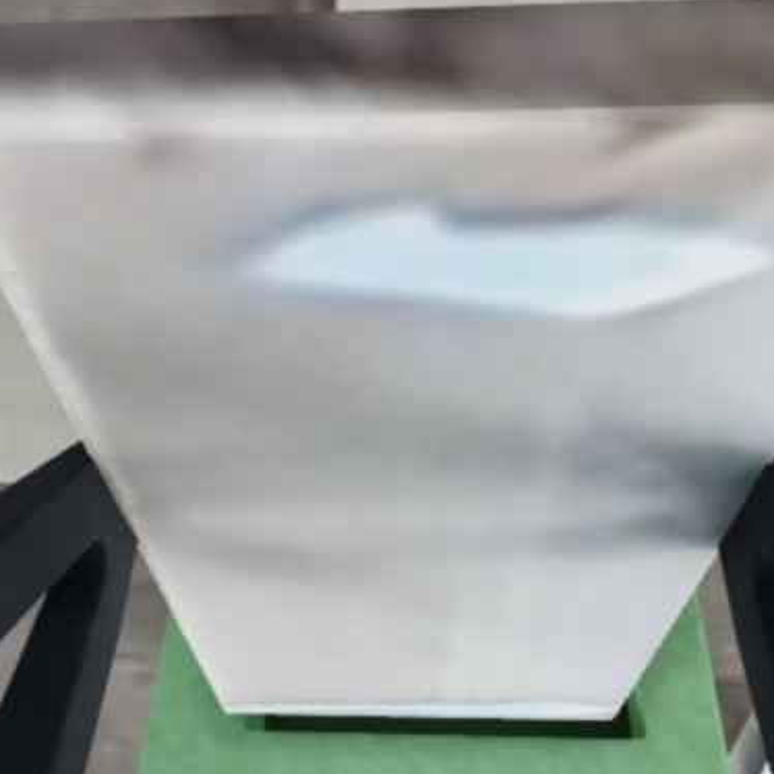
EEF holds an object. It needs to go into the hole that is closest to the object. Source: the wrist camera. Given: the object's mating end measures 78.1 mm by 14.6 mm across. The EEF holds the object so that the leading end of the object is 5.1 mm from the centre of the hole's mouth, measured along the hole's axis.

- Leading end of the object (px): (415, 680)
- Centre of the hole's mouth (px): (441, 688)
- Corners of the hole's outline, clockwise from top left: (254, 641), (635, 646), (647, 739), (243, 730)
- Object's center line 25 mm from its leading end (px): (415, 638)
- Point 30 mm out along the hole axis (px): (434, 636)
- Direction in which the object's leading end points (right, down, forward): [0.03, 0.64, 0.77]
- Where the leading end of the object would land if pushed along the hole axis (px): (416, 688)

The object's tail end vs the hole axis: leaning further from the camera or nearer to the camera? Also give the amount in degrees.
1 deg nearer

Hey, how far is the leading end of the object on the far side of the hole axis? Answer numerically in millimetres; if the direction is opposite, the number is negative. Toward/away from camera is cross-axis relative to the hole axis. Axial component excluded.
0.7
